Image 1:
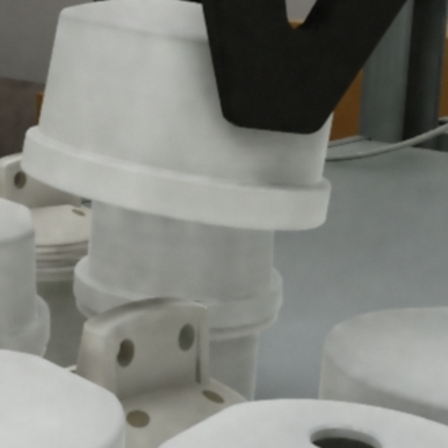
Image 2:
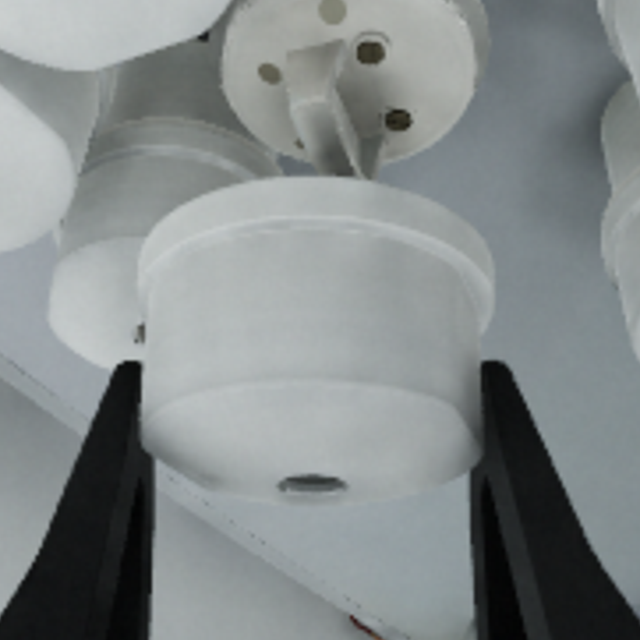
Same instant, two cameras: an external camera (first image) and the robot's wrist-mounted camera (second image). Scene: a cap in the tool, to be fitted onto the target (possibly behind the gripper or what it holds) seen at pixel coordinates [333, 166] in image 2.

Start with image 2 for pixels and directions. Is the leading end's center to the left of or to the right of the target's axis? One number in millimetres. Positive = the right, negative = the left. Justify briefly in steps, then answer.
Leading end at [315, 277], target at [333, 166]
Gap along the axis ≈ 20.3 mm
Pushed straight on, it lands at [319, 176]
Its miss has a component of 13.3 px to the left
Scale that way ≈ 6.43 px/mm
Offset = 13.3 / 6.43 = 2.1 mm
=> -2.1
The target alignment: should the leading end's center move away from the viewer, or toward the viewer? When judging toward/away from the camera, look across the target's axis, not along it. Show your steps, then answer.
Image 2: leading end at [315, 277], target at [333, 166]
Image 1: leading end at [170, 191], target at [148, 304]
Let g be the gap along the axis, d the offset away from image 2's camera, and s the offset to the right in image 2
s ≈ -2.1 mm
In image 2 it looks 15.9 mm out along the axis: 0.71 g + 0.71 d + 0.01 s = 15.9
In image 1 it looks 2.8 mm across the axis (right is positive): 0.93 d - 0.36 s = 2.8
Solving: g = 20.2 mm, d = 2.2 mm
=> Toward
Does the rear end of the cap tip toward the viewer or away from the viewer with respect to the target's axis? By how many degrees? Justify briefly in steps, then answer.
If it were straight, the cap would be seen about 51° from end-on
It's seen about 60° from end-on
Its rear end leans 60 - 51 = 9° away from the viewer, so its leading end points toward the viewer
=> Away, 9 degrees
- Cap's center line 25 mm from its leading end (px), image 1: [197, 42]
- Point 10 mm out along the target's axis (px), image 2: [332, 214]
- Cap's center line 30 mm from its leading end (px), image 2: [312, 477]
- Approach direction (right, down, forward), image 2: [-0.01, -0.81, 0.58]
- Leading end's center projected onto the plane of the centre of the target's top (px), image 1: [164, 307]
